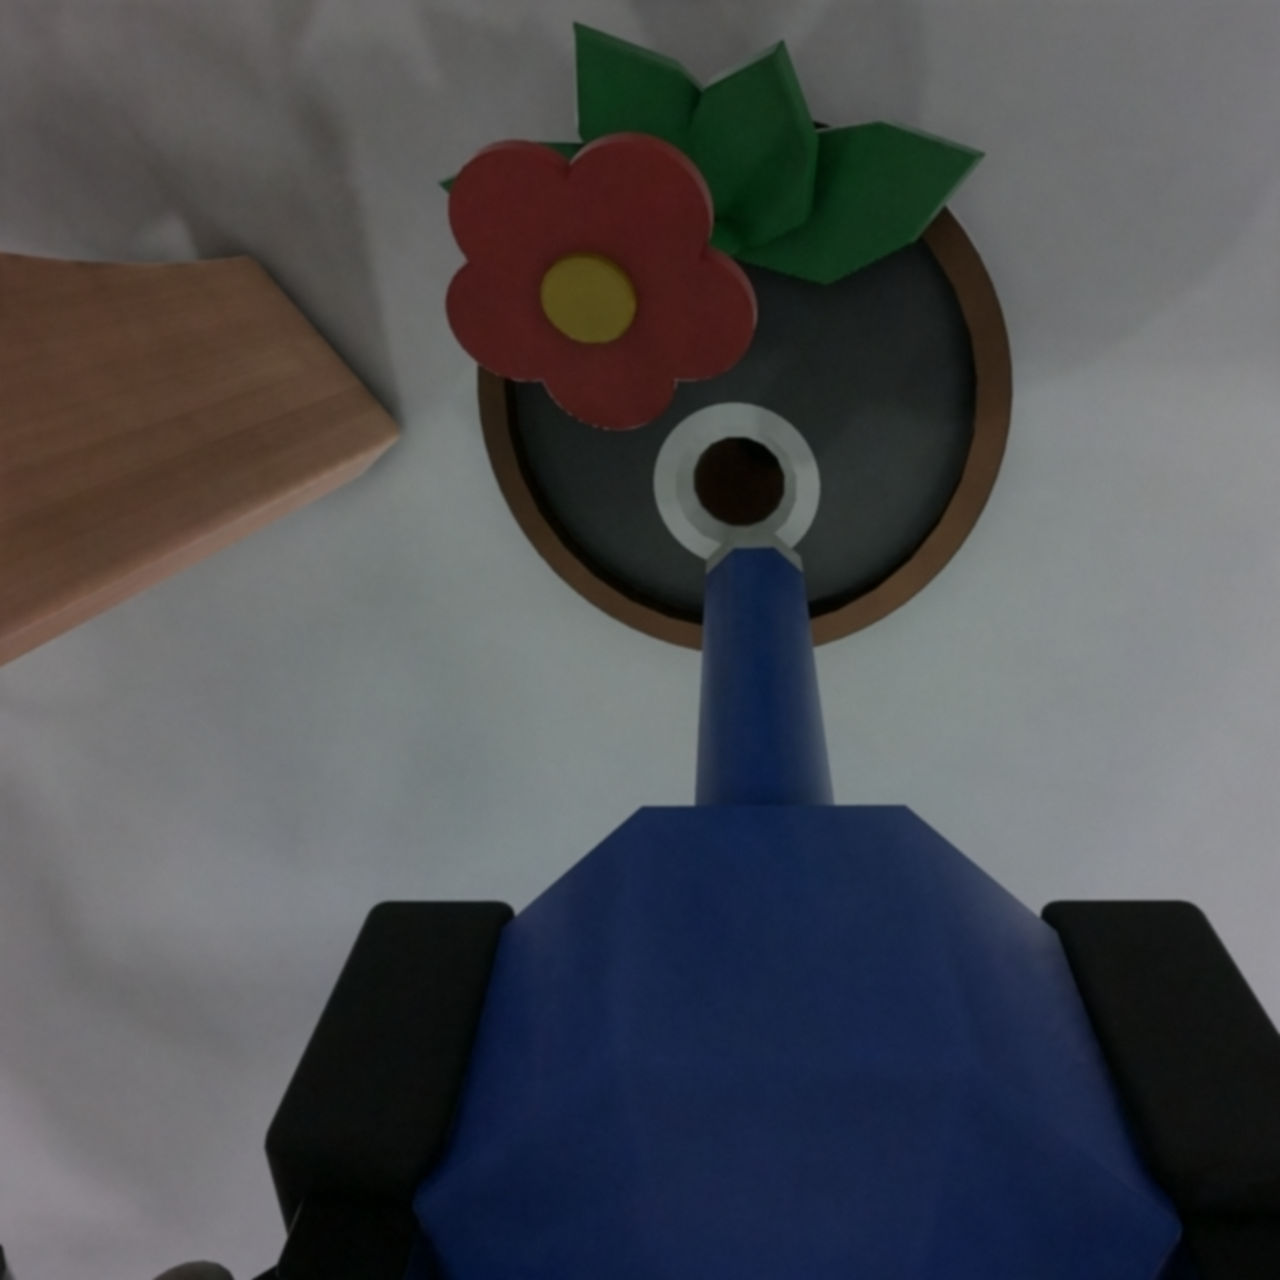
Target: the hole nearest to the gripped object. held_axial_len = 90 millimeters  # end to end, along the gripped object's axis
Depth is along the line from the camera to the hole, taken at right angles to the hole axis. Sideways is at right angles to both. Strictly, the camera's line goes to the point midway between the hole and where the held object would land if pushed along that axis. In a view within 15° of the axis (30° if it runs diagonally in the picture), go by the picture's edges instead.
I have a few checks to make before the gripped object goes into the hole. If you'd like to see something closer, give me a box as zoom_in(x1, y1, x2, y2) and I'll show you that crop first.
zoom_in(600, 300, 1000, 700)
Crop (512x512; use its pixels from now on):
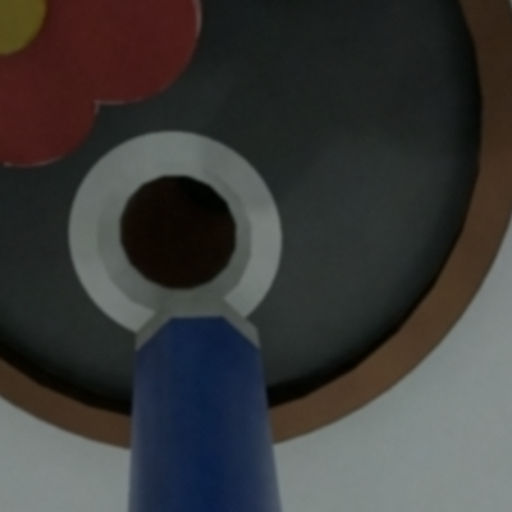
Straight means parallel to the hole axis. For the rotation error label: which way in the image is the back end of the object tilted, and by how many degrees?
Right, 11°
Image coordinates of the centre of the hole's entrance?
[173, 239]
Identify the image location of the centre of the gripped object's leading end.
[196, 338]
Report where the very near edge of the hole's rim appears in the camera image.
[209, 176]
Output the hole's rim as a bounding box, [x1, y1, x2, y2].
[101, 167, 246, 308]
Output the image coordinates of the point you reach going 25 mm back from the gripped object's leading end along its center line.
[202, 482]
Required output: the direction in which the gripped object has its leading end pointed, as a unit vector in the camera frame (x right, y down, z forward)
[0.07, -0.47, 0.88]
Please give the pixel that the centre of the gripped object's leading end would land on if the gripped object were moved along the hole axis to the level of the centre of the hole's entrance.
[235, 258]
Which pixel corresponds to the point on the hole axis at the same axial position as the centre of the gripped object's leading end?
[122, 315]
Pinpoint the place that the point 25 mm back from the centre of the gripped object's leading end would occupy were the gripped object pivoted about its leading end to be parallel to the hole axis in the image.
[139, 453]
